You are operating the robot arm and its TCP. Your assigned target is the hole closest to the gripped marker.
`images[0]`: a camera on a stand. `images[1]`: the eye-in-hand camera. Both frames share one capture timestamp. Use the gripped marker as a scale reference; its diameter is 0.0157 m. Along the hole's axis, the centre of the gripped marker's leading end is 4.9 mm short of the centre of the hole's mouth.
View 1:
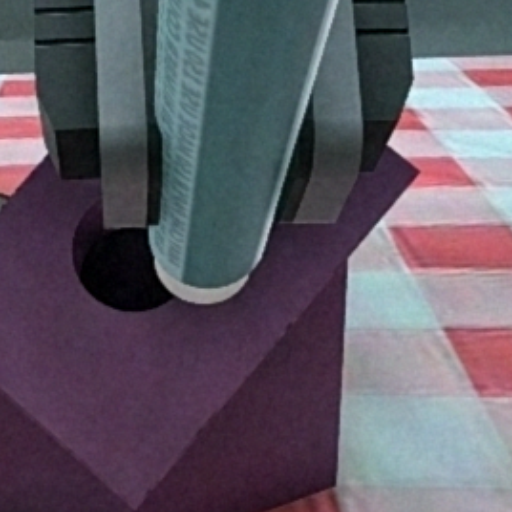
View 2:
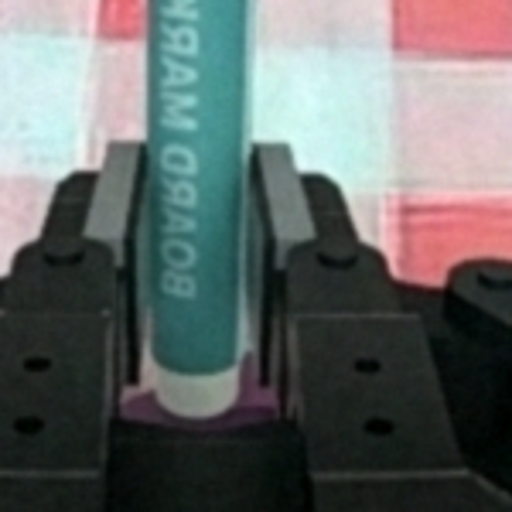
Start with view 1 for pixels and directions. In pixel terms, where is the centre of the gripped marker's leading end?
[202, 260]
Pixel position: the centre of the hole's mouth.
[133, 250]
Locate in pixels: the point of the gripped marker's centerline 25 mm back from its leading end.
[214, 187]
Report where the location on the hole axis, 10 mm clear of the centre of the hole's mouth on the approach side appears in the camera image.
[134, 240]
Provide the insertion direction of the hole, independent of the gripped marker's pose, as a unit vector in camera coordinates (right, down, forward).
[0.04, 0.12, 0.99]
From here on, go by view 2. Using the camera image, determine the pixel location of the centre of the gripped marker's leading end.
[196, 396]
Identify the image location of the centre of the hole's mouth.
[254, 427]
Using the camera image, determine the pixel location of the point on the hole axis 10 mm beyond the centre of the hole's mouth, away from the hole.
[256, 374]
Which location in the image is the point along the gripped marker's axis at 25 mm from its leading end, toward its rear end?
[197, 270]
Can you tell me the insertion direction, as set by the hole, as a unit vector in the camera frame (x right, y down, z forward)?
[-0.02, 0.99, 0.13]
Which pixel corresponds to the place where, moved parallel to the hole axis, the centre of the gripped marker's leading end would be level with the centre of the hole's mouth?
[196, 421]
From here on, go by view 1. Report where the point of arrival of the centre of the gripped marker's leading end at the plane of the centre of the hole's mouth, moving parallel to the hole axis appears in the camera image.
[200, 265]
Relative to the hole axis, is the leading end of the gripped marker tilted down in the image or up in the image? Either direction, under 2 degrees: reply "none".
down
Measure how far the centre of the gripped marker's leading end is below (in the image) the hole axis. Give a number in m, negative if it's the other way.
0.0022
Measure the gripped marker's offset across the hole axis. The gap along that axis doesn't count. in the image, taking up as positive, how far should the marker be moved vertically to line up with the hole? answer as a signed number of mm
+2.2 mm
